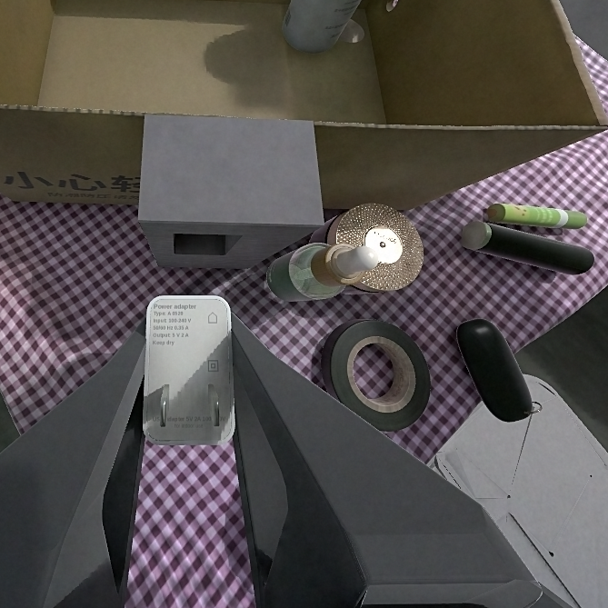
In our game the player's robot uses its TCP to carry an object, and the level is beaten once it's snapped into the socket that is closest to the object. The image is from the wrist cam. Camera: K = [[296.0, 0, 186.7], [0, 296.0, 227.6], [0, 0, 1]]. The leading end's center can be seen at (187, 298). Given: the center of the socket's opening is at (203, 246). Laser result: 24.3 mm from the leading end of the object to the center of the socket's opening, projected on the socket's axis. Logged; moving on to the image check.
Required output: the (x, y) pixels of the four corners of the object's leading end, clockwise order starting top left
(151, 295), (225, 295), (212, 300), (161, 300)
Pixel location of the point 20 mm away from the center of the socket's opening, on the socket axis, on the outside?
(203, 290)
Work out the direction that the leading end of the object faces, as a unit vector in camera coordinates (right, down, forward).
[0.00, -0.96, 0.28]
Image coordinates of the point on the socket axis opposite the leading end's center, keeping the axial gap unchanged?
(203, 300)
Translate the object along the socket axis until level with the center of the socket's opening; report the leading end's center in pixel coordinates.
(188, 237)
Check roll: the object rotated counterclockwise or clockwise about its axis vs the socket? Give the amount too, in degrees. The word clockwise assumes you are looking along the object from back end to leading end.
1° counterclockwise
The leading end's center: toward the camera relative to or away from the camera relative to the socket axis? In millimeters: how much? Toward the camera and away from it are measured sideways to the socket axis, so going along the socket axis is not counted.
Hard to tell from this view: somewhere between 24.0 mm toward and 14.0 mm toward. I'd look again from closer, or from another side.
